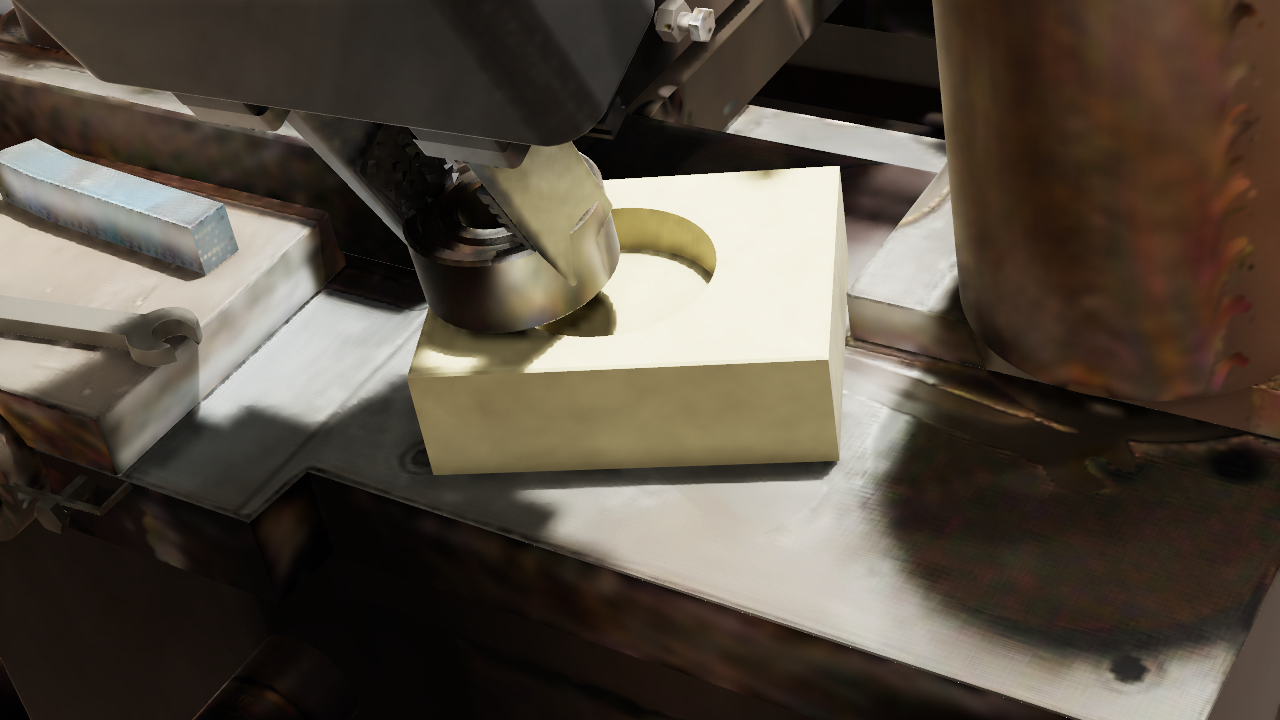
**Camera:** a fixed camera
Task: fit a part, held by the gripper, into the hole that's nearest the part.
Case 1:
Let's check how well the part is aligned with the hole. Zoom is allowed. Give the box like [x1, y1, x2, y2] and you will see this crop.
[220, 0, 910, 690]
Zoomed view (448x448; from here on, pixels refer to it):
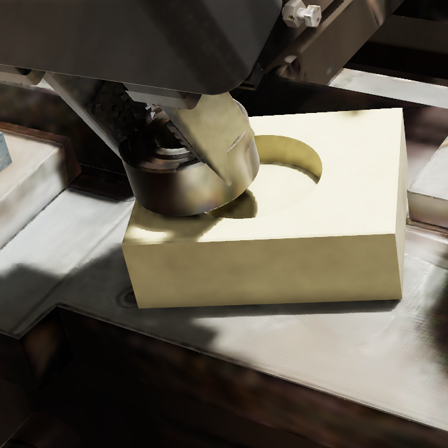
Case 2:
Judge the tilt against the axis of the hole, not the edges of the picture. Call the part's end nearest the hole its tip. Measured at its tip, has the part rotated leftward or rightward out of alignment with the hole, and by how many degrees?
Rightward, 3.6°
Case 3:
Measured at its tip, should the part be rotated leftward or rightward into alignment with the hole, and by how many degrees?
Leftward, 3.6°
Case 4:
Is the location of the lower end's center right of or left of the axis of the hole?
left
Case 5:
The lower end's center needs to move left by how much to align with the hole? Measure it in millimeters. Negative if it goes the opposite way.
-21.0
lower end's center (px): (196, 175)
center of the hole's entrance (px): (252, 175)
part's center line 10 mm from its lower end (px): (190, 155)
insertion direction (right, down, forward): [0.14, 0.78, 0.61]
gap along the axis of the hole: 3.1 mm
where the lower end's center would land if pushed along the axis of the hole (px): (197, 182)
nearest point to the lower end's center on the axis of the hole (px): (251, 168)
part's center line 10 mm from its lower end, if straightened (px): (191, 154)
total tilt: 3.6 deg
